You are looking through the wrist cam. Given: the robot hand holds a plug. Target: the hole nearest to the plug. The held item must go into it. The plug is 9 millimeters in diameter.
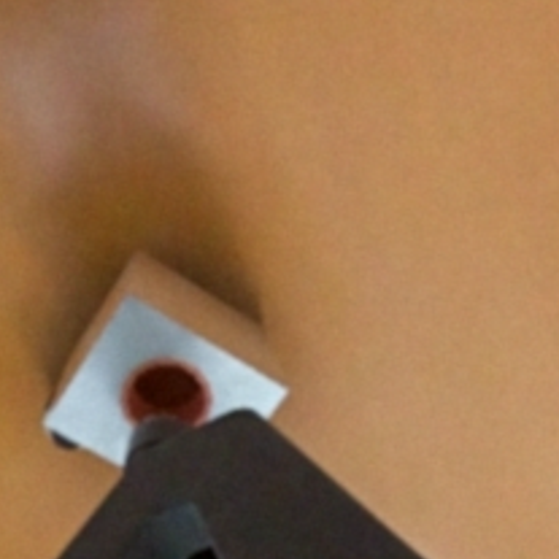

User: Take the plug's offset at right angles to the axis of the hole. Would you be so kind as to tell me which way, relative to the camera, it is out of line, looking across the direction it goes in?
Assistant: Away from the camera

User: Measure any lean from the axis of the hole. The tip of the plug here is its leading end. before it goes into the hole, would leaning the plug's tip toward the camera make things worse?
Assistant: yes

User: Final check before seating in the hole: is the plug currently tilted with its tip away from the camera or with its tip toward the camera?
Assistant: It is tilted with its tip 8° toward the camera.
